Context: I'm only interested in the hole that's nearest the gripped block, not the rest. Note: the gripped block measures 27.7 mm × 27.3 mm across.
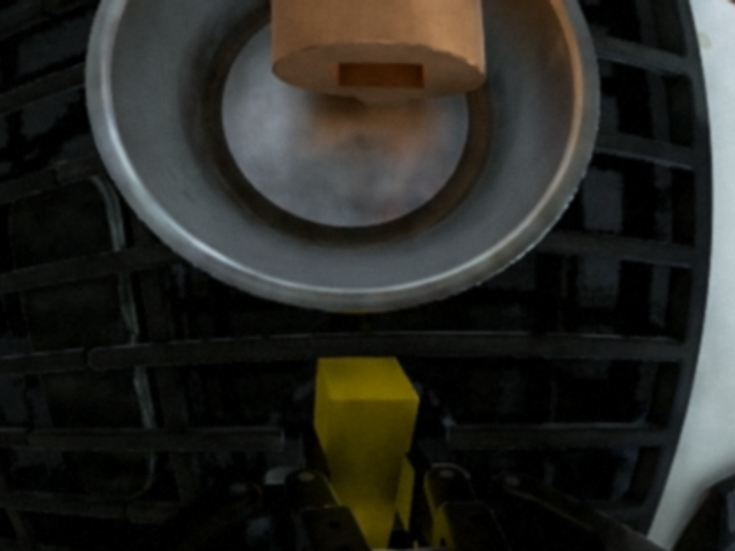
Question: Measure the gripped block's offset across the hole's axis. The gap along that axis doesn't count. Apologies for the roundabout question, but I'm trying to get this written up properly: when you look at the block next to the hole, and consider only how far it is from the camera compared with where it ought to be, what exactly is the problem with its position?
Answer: It's too close to the camera
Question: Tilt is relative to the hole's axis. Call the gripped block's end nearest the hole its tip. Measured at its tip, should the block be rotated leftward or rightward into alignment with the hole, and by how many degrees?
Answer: Leftward, 2°
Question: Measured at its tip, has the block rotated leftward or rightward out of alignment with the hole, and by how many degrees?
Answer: Rightward, 2°
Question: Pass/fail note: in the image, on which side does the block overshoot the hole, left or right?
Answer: Left
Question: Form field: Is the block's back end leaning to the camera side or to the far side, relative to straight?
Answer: The back end leans 8° to the far side.
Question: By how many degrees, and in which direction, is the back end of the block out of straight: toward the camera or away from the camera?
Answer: 8°, away from the camera
